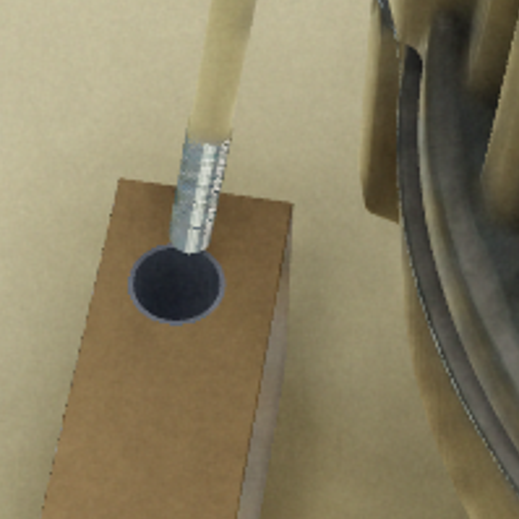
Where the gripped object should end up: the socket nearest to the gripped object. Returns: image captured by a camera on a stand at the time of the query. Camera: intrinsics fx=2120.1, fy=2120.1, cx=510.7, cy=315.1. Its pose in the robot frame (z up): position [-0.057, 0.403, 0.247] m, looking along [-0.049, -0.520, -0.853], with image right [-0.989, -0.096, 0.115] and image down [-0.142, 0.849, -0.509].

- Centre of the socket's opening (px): (176, 283)
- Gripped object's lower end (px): (189, 237)
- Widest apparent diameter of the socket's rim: 88 px
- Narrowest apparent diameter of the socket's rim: 73 px
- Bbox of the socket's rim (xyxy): [132, 247, 220, 320]
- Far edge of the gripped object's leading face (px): (189, 219)
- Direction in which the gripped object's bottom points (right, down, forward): [-0.22, 0.45, 0.87]
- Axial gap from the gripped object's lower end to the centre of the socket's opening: 1.4 mm
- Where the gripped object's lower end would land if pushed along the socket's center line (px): (189, 244)
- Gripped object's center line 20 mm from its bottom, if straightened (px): (186, 135)
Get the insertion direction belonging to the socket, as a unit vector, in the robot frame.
[0.00, 0.00, -1.00]
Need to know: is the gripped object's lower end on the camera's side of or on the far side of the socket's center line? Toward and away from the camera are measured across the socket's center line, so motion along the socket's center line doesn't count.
Far side
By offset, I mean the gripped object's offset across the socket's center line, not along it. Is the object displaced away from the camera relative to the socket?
Yes
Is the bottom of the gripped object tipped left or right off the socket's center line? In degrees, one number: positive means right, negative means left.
-6
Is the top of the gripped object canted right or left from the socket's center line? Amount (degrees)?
6° right
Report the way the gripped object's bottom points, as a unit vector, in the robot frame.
[0.11, -0.05, -0.99]
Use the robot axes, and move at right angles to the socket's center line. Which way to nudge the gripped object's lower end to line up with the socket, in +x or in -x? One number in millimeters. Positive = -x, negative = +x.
-0.5
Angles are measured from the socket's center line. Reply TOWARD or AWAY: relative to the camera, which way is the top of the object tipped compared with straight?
TOWARD
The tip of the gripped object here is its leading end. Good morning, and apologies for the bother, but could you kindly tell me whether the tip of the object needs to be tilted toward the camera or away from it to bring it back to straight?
Toward
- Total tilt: 7°
